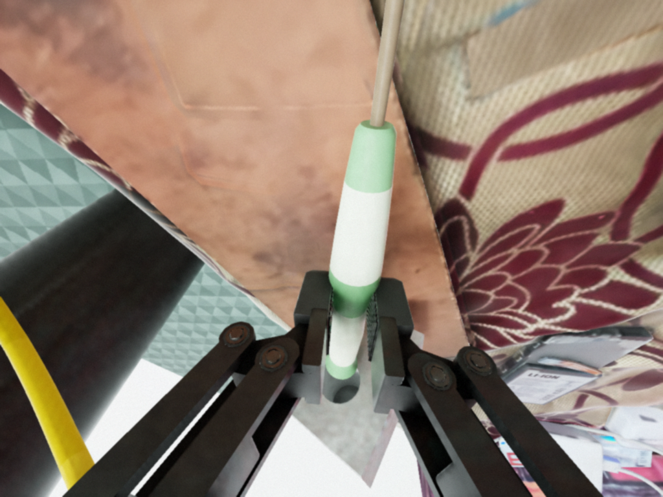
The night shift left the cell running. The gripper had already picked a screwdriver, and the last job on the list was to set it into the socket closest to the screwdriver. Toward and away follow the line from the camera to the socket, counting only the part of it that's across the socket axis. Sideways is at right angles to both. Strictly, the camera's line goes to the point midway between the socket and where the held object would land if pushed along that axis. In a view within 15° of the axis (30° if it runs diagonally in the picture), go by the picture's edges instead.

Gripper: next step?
Swing the screwdriver's tail end 11° left and 7° away from the camera, pivoting on its leading end. Move the screwdriver 3.4 mm left and 5.1 mm toward the camera. Then push it straight in.
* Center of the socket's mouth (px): (339, 379)
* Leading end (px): (341, 363)
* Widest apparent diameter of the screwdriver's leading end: 33 px
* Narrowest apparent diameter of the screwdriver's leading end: 31 px
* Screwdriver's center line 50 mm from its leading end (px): (350, 303)
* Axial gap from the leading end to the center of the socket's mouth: 2.9 mm
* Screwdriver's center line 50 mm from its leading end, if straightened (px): (317, 299)
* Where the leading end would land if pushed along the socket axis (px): (342, 366)
